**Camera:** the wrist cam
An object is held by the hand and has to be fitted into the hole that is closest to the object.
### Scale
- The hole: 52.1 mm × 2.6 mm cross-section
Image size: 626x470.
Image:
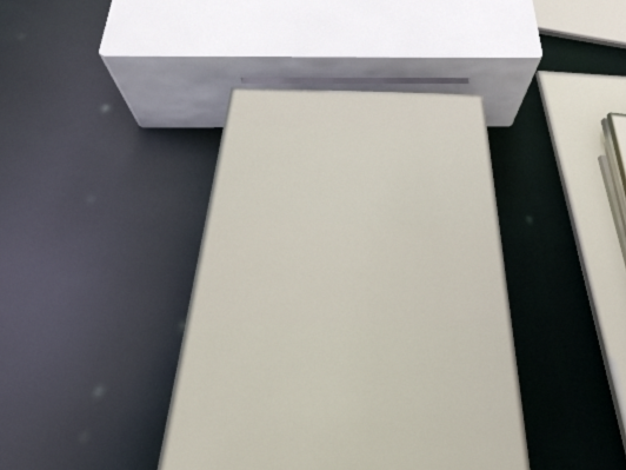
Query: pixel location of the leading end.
(358, 93)

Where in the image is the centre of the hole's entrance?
(357, 80)

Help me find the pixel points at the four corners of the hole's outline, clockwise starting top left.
(240, 77), (470, 77), (468, 83), (242, 83)

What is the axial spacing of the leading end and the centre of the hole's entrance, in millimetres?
10.1 mm

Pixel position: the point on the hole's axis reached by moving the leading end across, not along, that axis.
(357, 120)

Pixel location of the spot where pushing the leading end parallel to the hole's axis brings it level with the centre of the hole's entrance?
(358, 52)

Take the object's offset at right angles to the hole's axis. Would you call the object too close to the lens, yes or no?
Yes

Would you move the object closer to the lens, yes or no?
No

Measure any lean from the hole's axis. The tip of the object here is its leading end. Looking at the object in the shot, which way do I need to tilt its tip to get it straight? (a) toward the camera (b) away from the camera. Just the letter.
a

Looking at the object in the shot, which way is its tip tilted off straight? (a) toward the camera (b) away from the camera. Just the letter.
b

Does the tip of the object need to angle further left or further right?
Further left

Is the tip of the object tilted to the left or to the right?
The tip is tilted to the right.

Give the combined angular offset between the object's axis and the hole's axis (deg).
8 degrees
